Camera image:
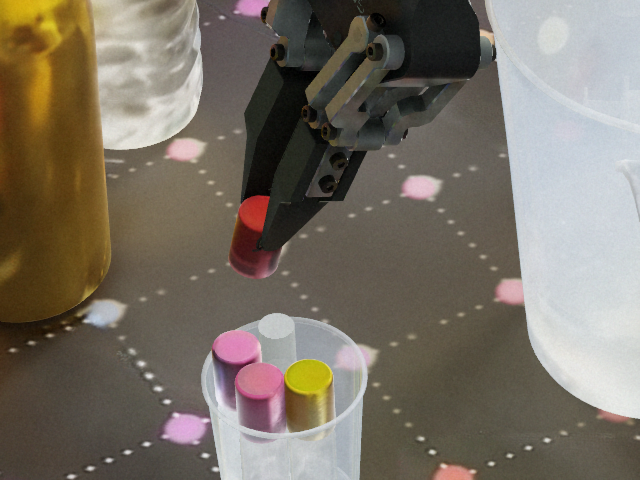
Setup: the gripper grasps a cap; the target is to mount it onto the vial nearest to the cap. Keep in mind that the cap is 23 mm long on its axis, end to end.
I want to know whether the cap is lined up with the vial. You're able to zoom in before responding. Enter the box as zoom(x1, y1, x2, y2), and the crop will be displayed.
zoom(170, 150, 400, 380)
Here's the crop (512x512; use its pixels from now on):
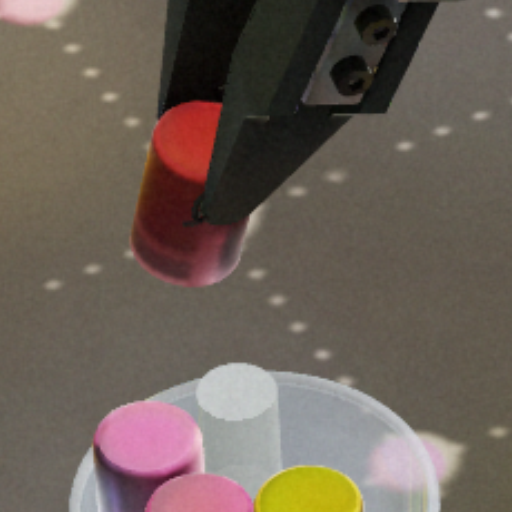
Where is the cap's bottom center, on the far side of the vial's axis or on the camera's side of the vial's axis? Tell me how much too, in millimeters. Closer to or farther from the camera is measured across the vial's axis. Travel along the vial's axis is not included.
2 mm to the camera's side
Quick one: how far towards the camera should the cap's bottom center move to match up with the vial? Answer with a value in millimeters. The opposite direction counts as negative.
-2
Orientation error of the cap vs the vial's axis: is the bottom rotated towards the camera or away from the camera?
Away
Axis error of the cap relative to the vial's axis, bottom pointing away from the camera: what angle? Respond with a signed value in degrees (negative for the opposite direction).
5
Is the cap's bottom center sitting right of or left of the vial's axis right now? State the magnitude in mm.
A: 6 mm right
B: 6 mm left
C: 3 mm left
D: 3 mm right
B
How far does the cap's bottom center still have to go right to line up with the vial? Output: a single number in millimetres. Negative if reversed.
6
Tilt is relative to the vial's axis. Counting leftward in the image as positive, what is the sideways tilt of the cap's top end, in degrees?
-11°
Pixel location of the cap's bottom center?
(185, 245)
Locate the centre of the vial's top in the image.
(236, 391)
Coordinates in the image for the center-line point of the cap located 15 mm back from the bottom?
(200, 177)
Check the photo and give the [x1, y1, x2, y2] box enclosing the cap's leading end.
[130, 204, 240, 287]
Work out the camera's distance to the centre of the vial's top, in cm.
87.3 cm
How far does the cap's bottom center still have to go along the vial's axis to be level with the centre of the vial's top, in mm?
34 mm
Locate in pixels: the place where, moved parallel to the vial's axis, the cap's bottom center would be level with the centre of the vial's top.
(196, 403)
